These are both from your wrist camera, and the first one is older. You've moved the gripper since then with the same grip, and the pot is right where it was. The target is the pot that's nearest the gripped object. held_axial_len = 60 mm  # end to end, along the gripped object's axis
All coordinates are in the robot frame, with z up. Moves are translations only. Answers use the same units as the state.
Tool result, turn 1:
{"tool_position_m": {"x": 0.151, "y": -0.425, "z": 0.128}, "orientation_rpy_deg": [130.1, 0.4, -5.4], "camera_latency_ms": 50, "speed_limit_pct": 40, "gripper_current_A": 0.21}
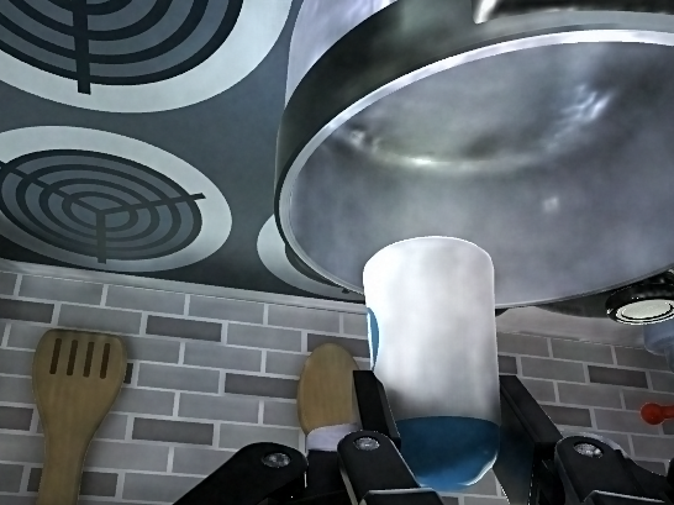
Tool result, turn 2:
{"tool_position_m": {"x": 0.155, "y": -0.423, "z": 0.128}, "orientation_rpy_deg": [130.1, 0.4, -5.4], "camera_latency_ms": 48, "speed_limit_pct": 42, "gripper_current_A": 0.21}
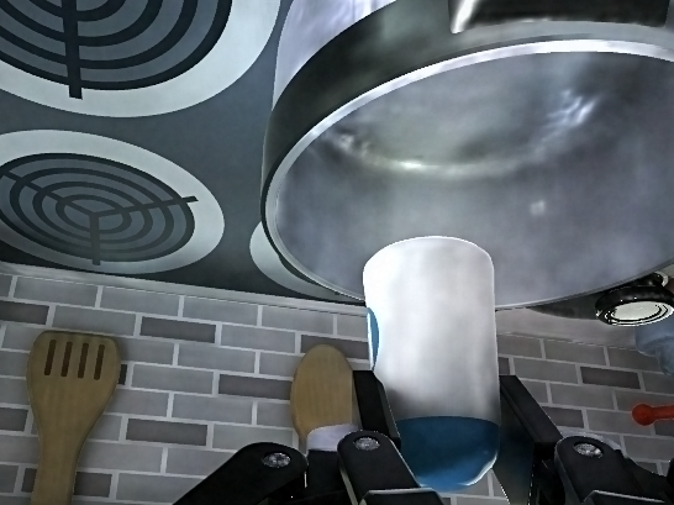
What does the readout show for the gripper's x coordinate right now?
0.155
